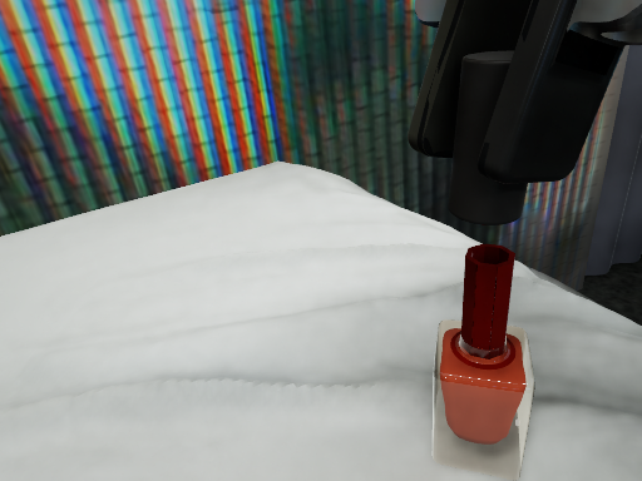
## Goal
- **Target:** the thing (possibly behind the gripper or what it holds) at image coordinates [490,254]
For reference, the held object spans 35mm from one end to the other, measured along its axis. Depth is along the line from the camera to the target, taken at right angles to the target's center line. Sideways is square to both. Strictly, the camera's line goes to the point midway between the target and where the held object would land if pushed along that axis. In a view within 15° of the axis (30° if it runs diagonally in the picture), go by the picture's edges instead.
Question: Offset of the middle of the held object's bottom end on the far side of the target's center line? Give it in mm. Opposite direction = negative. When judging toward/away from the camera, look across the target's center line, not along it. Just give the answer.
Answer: -5
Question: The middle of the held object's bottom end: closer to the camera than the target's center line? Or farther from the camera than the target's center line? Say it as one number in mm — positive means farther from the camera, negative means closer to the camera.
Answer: -5
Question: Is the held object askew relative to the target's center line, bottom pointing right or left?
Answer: left
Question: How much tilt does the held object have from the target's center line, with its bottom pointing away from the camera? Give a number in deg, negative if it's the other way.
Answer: 1
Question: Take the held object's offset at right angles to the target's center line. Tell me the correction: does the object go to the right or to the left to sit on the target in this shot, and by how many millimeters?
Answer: To the right, 2 millimeters
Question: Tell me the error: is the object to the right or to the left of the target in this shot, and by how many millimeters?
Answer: To the left, 2 millimeters
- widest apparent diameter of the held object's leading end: 74 px
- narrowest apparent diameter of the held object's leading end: 29 px
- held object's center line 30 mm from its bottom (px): [502, 79]
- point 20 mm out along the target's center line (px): [495, 184]
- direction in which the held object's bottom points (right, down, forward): [0.06, 0.87, 0.49]
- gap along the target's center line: 15 mm
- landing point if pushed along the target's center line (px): [480, 263]
